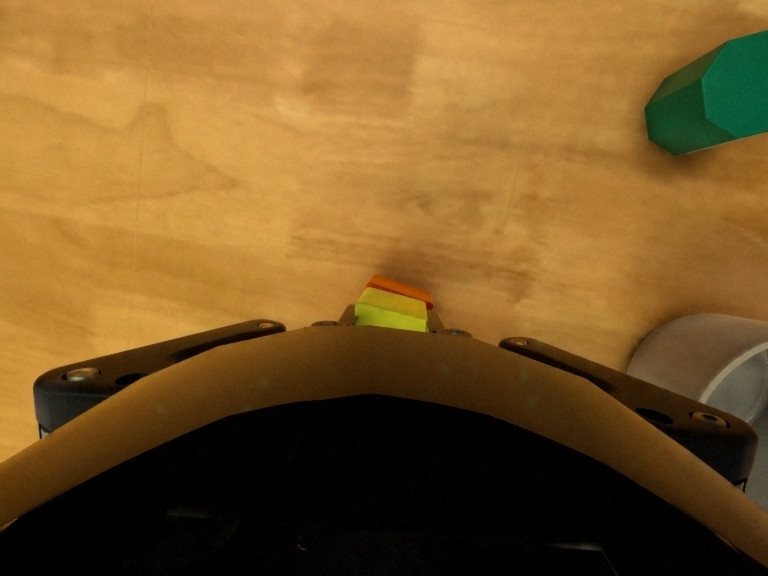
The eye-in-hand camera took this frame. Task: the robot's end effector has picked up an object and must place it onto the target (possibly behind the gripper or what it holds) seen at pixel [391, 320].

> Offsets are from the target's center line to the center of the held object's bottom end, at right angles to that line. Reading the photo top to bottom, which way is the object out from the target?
Toward the bottom
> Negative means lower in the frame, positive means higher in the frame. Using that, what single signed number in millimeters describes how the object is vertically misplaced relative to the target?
-0.8 mm
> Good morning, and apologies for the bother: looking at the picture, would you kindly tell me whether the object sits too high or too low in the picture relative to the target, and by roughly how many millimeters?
Too low, by 0.8 mm
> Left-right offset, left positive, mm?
-1.5 mm
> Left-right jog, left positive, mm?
1.5 mm
